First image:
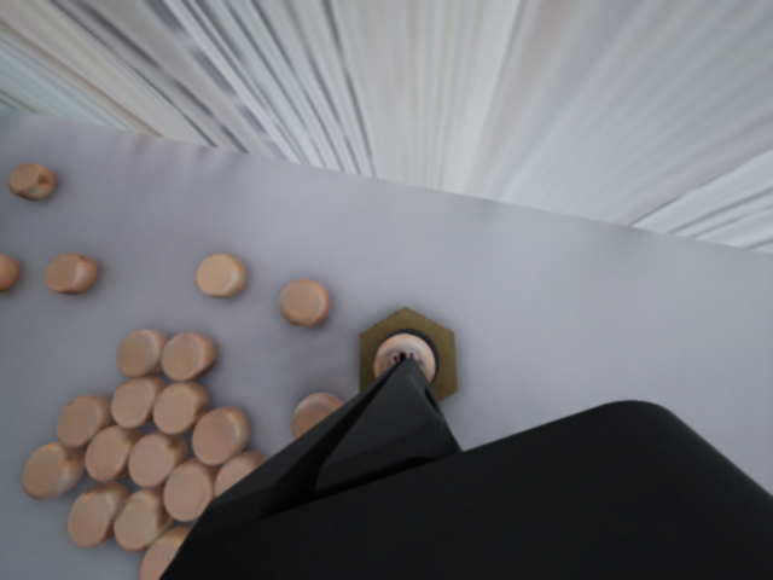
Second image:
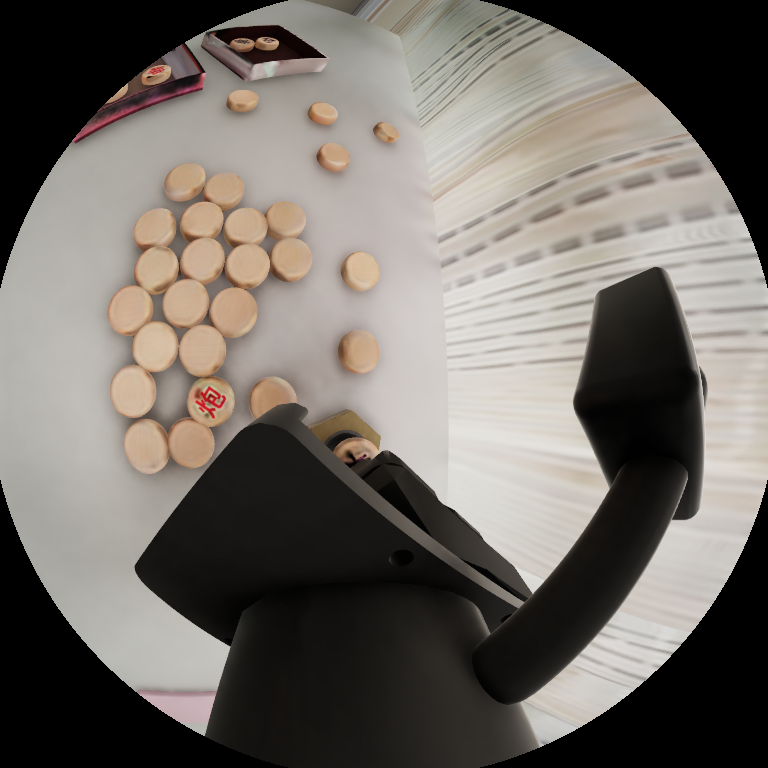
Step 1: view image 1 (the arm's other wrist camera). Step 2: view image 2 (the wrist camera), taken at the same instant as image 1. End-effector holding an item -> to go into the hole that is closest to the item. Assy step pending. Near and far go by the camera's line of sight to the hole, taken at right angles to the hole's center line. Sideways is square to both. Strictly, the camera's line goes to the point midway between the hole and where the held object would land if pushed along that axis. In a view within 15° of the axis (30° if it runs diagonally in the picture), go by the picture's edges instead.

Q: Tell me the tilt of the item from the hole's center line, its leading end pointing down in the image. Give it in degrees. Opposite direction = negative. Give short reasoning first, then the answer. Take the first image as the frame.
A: Leading end at (405, 361)
10 mm back along its center line: (402, 369)
If it were straight, that would be at (404, 363)
The difference has a component of 6.7 px down in the image
At about 2.42 px/mm, that's 6.7 / 2.42 = 2.8 mm
Its tail end leans asin(2.8 / 10) = 16° that way, so its leading end points up in the image
Final answer: -16

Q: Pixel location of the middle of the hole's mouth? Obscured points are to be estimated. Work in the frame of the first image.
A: (406, 361)

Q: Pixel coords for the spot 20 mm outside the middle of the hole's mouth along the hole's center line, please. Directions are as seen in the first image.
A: (405, 363)

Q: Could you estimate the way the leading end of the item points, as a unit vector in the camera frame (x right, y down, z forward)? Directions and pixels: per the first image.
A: [0.22, -0.07, 0.97]

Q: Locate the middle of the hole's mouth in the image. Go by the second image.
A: (345, 455)

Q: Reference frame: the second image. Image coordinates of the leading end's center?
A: (354, 459)

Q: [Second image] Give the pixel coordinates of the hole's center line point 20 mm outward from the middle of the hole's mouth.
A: (361, 463)

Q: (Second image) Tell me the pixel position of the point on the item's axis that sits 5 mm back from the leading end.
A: (356, 461)

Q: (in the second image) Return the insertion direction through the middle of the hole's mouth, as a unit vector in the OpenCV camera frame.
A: [-0.56, 0.01, 0.83]

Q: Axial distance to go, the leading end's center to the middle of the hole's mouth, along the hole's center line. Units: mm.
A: 11.4 mm

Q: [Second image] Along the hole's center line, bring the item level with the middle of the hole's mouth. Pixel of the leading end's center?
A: (345, 455)

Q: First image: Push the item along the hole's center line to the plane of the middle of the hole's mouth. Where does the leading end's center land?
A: (406, 360)

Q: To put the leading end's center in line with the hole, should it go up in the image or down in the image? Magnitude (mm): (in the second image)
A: Down, 0.3 mm
